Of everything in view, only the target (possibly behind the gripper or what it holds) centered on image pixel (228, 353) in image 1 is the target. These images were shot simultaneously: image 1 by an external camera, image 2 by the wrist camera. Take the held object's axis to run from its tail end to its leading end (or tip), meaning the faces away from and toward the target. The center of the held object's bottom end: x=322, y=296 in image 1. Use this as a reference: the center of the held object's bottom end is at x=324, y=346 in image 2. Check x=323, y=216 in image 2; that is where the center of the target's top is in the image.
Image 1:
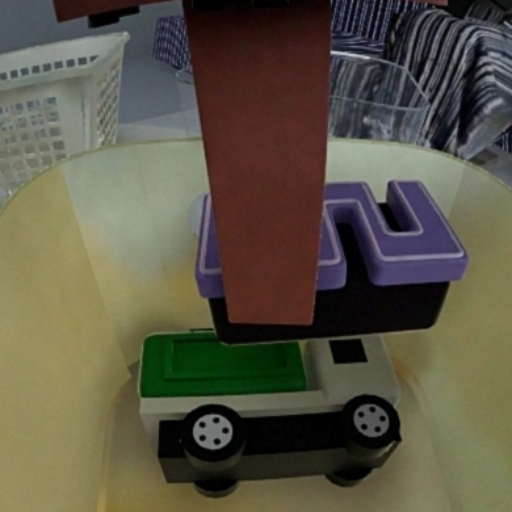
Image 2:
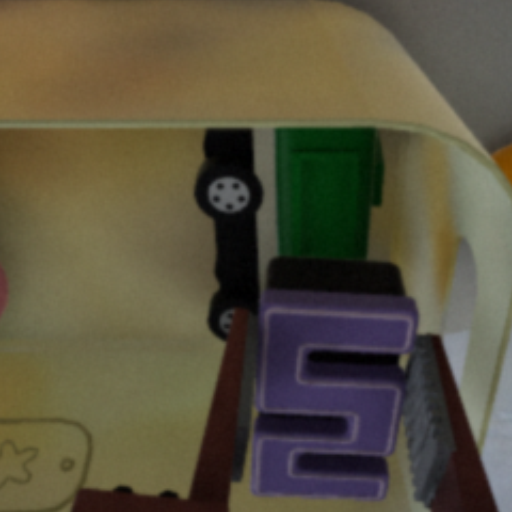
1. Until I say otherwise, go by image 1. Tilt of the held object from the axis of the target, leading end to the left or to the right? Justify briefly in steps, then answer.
Leading end at x=322, y=296
20 mm back along its center line: x=324, y=245
If it were straight, that would be at x=333, y=245
The difference has a component of 9.1 px to the left
At about 3.56 px/mm, that's 9.1 / 3.56 = 2.6 mm
Its tail end leans asin(2.6 / 20) = 7° that way, so its leading end points to the right
=> right
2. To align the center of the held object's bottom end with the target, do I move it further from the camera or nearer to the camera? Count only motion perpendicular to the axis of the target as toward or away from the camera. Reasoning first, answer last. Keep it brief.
Image 1: leading end at x=322, y=296, target at x=228, y=353
Image 2: leading end at x=324, y=346, target at x=323, y=216
Let g be the gap along the axis, d the offset away from image 1's camera, and s the offset to the right in image 1
s ≈ 28.5 mm
In image 1 it looks 17.4 mm out along the axis: 0.62 g + 0.78 d - 0.13 s = 17.4
In image 2 it looks -1.9 mm across the axis (right is positive): 0.96 d - 0.28 s = -1.9
Solving: g = 26.1 mm, d = 6.3 mm
=> nearer
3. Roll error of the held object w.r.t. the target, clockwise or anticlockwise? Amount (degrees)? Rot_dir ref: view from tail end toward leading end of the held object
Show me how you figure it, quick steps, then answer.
Across its leading end, its midline runs from x=221, y=304 to x=417, y=289
Matched to the target, that would run from x=221, y=309 to x=415, y=285
So it's rolled about 4° clockwise
=> clockwise, 4°
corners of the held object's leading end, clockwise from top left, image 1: x=223, y=266, x=402, y=254, x=434, y=332, x=219, y=349
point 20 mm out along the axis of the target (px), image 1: x=228, y=314
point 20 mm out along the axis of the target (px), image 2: x=326, y=256
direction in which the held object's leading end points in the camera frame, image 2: [-0.02, -0.52, 0.85]
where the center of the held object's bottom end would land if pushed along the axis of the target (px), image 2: x=322, y=290
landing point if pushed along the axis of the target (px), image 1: x=310, y=349
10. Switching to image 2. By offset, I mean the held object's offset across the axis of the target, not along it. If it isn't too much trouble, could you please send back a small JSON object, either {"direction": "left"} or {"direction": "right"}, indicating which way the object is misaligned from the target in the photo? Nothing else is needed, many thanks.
{"direction": "left"}
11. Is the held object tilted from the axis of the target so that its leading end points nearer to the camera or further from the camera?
further
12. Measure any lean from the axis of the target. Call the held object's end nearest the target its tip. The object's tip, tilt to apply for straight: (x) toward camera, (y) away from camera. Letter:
x
